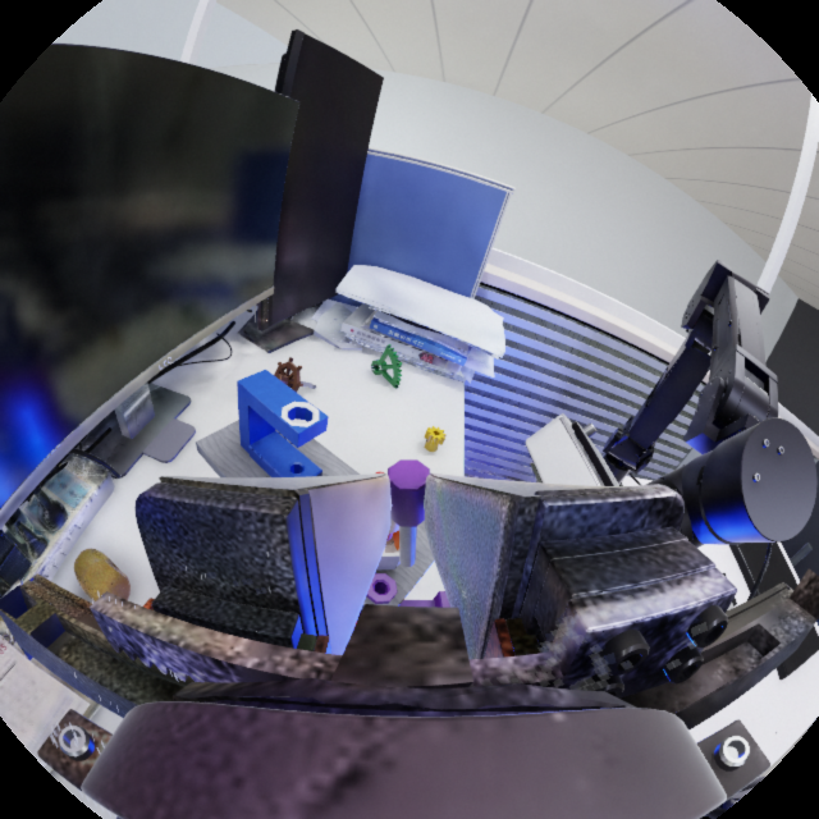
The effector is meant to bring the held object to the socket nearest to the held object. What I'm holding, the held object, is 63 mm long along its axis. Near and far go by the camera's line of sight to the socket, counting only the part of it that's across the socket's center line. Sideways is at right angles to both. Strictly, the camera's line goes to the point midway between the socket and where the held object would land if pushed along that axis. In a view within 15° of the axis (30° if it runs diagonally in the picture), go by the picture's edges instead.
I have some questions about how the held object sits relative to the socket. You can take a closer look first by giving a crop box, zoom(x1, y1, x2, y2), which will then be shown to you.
zoom(320, 510, 450, 640)
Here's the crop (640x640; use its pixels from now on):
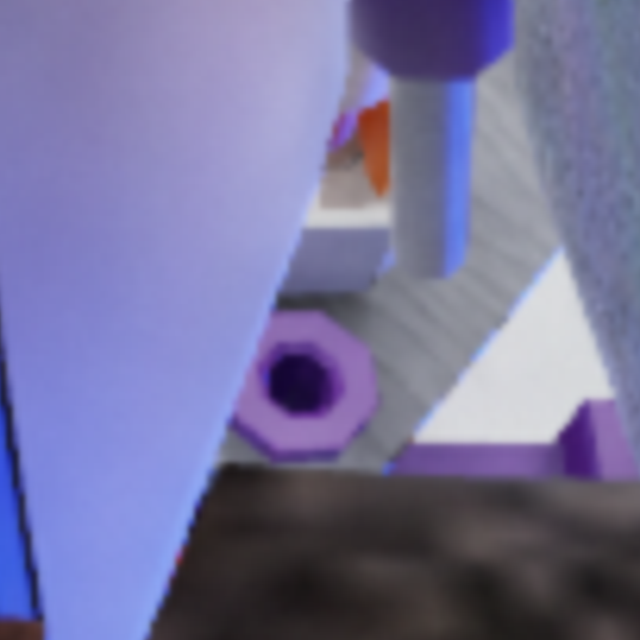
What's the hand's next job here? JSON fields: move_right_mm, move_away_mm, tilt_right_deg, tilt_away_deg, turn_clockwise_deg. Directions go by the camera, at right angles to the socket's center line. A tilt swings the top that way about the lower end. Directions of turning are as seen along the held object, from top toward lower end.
{"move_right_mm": -6.0, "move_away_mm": 4.8, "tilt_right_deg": 13, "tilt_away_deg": 6, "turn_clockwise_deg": 0}
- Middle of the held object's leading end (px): (429, 264)
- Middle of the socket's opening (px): (301, 379)
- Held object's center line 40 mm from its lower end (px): (433, 19)
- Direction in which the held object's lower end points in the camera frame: [-0.01, 0.80, 0.61]
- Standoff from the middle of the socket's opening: 44.5 mm
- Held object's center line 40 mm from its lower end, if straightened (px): (560, 24)
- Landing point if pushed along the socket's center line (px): (330, 436)
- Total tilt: 14 deg
